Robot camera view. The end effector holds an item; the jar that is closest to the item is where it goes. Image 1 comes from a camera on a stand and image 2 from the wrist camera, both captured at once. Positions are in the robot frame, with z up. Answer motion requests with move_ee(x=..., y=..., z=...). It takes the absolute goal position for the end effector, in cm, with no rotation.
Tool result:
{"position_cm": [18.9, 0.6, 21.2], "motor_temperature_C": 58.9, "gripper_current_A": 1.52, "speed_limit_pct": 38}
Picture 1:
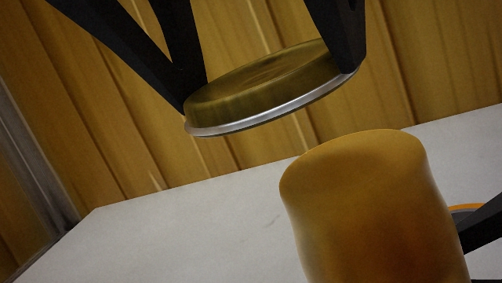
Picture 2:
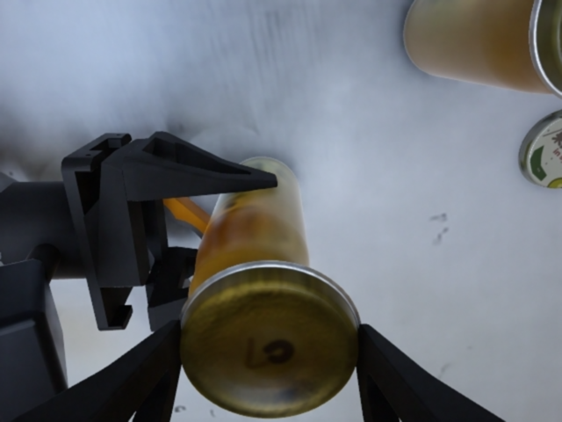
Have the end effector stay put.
move_ee(x=18.9, y=0.6, z=21.2)
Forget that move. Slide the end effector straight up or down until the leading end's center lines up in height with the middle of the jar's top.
move_ee(x=18.9, y=0.6, z=18.1)
